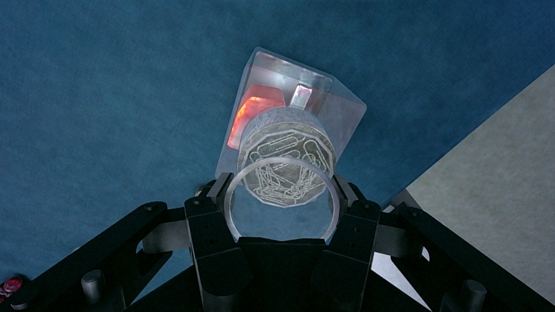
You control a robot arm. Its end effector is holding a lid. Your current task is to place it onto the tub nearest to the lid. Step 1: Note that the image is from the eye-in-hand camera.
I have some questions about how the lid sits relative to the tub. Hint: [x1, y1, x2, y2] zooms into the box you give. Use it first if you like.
[170, 120, 340, 290]
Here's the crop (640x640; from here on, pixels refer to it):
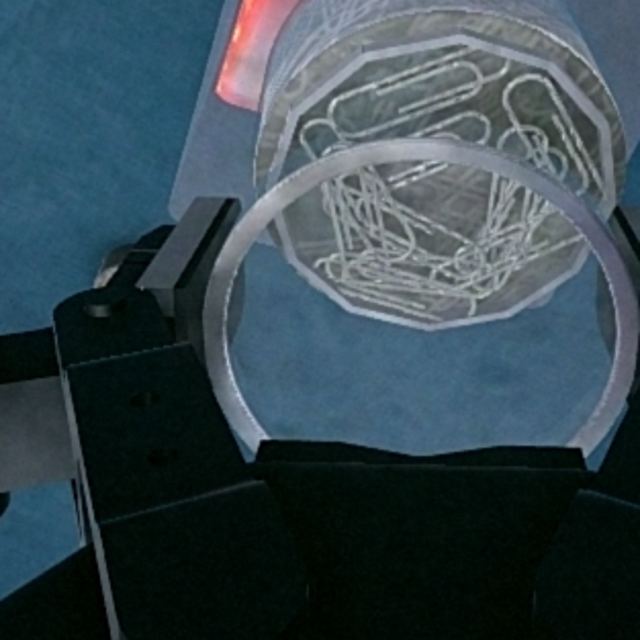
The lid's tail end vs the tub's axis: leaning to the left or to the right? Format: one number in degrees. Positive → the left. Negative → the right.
2
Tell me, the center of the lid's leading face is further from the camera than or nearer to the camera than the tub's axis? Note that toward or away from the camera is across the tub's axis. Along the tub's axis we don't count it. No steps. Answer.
Further
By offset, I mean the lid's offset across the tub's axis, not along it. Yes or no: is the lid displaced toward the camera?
No
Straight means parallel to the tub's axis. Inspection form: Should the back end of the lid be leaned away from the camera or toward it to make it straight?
The back end should be leaned 11° away from the camera.
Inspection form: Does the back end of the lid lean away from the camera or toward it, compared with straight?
The back end leans 11° toward the camera.
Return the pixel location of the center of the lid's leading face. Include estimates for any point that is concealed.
[420, 303]
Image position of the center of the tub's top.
[443, 197]
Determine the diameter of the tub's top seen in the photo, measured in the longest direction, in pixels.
348 px
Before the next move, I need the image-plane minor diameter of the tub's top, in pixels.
288 px
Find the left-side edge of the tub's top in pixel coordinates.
[268, 215]
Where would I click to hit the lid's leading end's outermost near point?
[400, 112]
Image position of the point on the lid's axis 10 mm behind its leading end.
[420, 338]
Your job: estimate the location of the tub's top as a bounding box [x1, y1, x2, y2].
[268, 36, 616, 329]
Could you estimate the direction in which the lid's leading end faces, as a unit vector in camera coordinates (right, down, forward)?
[0.02, -0.33, 0.95]
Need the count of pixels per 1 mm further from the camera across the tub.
5.3
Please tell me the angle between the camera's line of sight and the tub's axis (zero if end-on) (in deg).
34°
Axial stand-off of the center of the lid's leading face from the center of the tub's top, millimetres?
10 mm
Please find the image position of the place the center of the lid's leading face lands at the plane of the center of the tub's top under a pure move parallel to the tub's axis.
[417, 261]
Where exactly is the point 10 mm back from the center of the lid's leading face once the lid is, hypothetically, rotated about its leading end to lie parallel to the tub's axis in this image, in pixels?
[424, 349]
